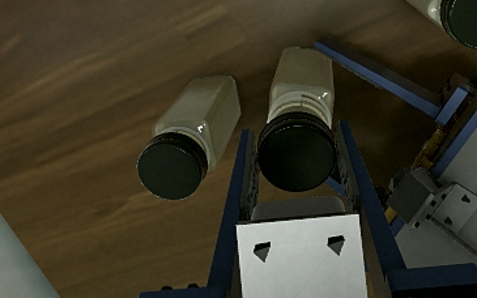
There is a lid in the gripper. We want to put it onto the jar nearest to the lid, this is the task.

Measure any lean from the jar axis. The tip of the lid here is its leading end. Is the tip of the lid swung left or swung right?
It's swung left.
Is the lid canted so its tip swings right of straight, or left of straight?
Left
